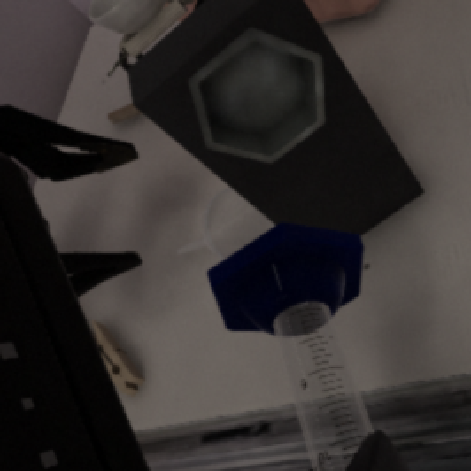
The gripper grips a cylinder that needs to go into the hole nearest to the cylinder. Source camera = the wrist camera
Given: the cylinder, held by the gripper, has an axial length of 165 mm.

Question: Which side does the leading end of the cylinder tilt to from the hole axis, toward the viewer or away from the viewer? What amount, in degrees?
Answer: 3° toward

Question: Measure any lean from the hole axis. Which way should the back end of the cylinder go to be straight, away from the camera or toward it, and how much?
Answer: Toward the camera, 3 degrees.

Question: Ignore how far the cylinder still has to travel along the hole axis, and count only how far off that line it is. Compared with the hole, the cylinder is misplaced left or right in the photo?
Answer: Left

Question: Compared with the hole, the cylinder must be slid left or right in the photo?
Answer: Right
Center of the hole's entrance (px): (262, 103)
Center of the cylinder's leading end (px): (289, 278)
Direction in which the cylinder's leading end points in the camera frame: [-0.31, -0.77, 0.56]
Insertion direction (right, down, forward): [-0.34, -0.72, 0.60]
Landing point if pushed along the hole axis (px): (227, 114)
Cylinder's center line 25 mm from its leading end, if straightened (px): (310, 335)
